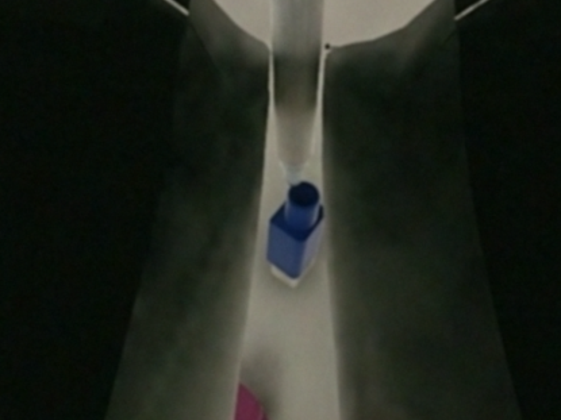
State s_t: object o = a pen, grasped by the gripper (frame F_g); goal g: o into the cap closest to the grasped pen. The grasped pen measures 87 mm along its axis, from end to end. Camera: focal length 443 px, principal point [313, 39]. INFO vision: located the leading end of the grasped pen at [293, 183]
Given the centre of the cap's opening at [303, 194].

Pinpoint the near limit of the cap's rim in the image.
[302, 206]

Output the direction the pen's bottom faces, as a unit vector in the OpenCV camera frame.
[-0.04, 0.74, 0.67]

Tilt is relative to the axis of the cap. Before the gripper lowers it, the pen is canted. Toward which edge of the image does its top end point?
Left

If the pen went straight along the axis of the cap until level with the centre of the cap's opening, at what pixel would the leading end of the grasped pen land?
[292, 194]

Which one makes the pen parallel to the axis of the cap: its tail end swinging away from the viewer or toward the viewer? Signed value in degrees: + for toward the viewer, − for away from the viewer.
-4.7

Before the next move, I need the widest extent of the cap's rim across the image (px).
27

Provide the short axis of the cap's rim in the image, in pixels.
24

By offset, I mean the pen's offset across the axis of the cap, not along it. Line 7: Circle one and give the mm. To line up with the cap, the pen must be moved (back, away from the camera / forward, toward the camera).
Back, away from the camera, 0.6 mm

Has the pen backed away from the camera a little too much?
No

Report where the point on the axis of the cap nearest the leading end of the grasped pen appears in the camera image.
[305, 183]

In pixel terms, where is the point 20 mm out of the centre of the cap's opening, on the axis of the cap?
[311, 147]
